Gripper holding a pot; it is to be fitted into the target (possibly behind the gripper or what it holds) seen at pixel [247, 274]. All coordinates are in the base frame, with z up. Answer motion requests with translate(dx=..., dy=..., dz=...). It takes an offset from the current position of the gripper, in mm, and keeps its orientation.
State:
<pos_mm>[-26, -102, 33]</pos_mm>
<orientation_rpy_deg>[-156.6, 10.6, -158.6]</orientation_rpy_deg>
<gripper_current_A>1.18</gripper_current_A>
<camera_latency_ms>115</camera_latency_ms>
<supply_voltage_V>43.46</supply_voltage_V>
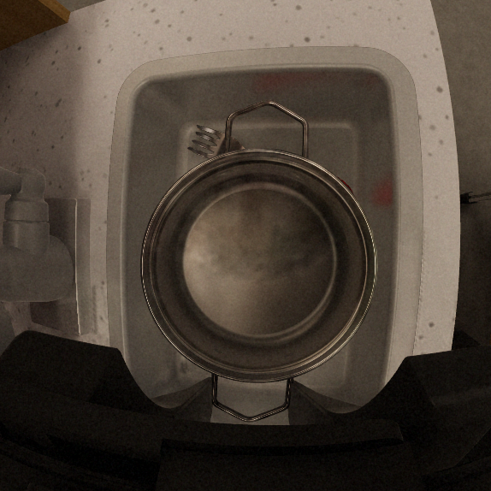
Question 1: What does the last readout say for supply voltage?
43.46 V
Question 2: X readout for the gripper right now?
-26
